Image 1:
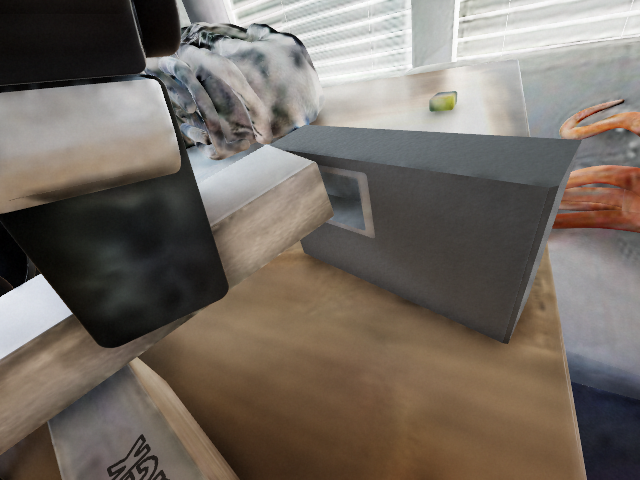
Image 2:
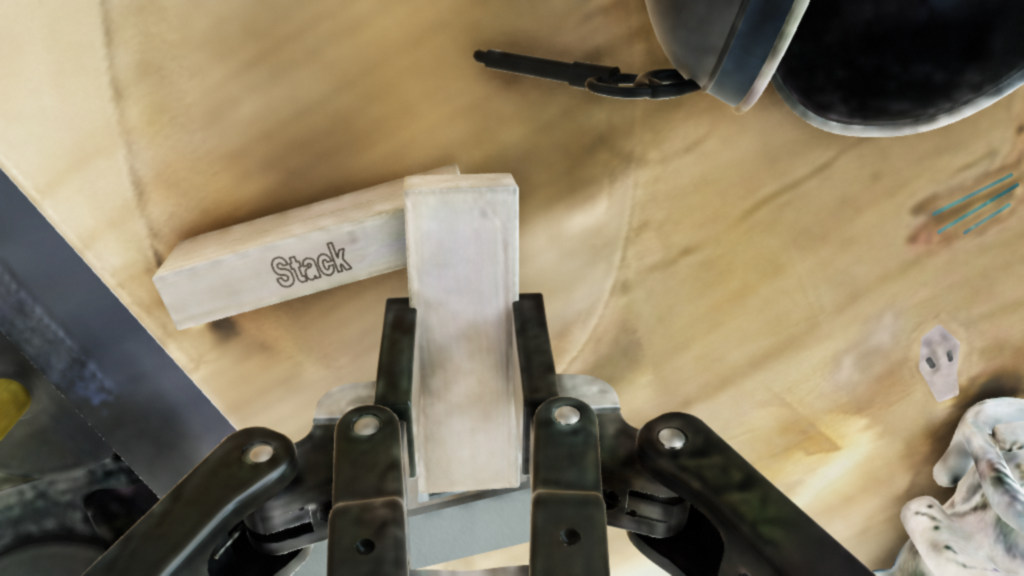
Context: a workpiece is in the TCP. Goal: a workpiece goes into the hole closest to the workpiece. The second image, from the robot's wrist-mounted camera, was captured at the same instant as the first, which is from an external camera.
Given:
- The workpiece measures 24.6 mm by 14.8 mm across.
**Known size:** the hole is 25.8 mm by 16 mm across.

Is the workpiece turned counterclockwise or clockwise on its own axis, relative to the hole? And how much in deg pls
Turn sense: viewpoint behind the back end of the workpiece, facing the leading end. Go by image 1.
Counterclockwise, 2°
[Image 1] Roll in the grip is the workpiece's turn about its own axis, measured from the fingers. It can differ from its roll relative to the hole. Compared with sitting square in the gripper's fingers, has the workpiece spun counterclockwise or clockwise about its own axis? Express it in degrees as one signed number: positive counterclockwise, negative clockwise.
3
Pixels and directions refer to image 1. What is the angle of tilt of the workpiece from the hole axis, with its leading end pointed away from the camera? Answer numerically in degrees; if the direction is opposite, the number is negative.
-13
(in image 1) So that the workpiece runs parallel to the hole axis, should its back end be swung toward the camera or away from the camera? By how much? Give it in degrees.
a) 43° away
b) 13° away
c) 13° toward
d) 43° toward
c
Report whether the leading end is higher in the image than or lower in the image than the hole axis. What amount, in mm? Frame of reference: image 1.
Higher, 7.9 mm
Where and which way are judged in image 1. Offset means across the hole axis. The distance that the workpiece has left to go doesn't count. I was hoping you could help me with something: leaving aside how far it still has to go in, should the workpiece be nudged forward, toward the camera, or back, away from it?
back
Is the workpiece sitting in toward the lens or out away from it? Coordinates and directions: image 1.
in
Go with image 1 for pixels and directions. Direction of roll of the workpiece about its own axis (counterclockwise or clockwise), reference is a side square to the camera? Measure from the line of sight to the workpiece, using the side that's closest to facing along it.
Clockwise
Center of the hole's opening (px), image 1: [324, 196]
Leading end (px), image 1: [299, 177]
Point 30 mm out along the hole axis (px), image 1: [239, 263]
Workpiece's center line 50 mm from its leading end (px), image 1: [107, 299]
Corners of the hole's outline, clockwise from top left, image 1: [285, 164], [357, 178], [365, 231], [300, 209]
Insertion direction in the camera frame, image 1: [0.65, -0.58, 0.49]
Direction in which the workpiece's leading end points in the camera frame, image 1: [0.77, -0.57, 0.29]
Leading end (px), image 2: [468, 475]
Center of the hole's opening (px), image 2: [465, 471]
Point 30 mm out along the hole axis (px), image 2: [436, 377]
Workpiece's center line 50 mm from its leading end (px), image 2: [462, 288]
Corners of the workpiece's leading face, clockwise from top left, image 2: [418, 462], [513, 456], [519, 488], [419, 495]
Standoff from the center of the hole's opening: 5.2 mm
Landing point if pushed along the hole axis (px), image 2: [472, 491]
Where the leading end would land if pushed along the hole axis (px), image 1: [313, 168]
